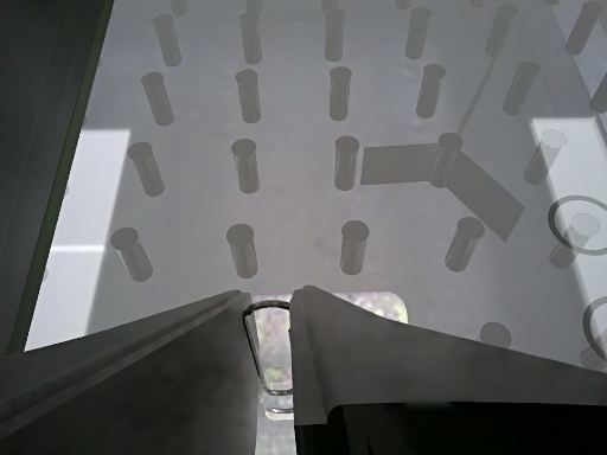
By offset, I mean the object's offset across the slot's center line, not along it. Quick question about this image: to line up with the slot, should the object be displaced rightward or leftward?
It should be displaced rightward.

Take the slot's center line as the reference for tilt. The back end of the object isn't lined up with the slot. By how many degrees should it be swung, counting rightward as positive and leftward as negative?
+2°

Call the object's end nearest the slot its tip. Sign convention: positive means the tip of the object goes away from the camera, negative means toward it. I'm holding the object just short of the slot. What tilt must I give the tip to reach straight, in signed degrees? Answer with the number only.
4

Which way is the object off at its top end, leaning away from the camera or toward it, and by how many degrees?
Away from the camera, 4°

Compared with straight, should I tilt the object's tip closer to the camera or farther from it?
Farther from the camera.

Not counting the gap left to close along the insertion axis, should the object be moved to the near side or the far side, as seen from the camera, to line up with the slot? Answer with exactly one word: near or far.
far

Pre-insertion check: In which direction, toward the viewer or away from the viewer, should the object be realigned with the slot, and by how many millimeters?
Away from the viewer, 4 mm

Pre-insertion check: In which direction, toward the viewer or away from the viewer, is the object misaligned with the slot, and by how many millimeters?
Toward the viewer, 4 mm
